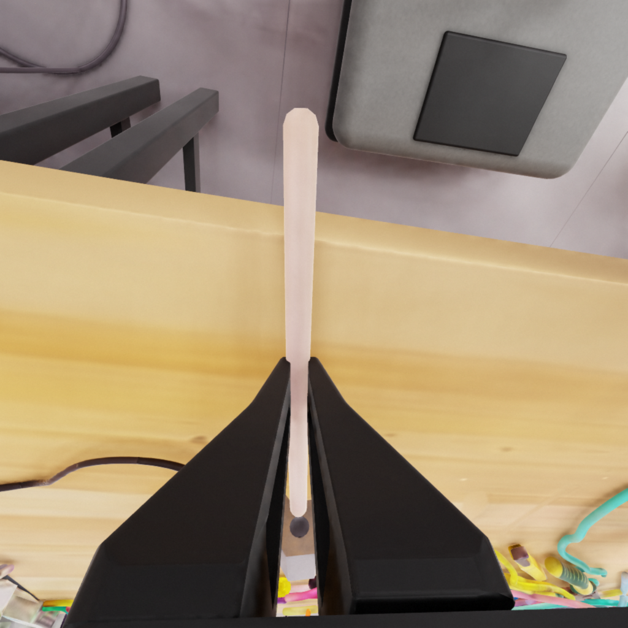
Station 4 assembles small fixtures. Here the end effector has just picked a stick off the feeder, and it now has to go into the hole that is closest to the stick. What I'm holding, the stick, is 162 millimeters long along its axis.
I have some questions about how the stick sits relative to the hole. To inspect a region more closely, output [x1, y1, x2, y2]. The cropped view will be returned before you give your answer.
[250, 450, 350, 550]
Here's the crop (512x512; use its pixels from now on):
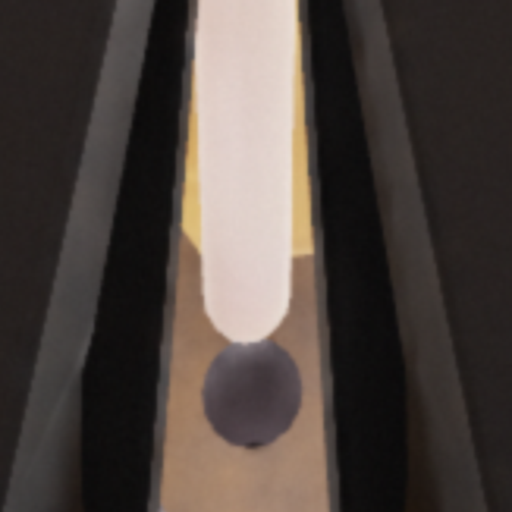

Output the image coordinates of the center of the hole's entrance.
[252, 391]

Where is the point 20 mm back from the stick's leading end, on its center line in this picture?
[247, 191]

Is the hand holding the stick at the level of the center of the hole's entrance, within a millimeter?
no

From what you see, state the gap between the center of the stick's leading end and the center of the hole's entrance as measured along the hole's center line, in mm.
11

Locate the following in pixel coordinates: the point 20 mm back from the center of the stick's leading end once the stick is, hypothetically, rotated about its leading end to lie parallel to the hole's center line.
[245, 218]

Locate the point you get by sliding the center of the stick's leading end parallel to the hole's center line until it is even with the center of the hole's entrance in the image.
[247, 363]

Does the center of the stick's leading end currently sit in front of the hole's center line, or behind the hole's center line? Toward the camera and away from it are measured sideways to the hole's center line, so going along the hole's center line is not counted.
behind

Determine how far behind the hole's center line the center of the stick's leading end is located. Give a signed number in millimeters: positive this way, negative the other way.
2

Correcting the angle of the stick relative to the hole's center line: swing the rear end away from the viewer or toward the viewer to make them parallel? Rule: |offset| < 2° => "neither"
toward

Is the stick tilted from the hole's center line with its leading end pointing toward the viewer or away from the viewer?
toward
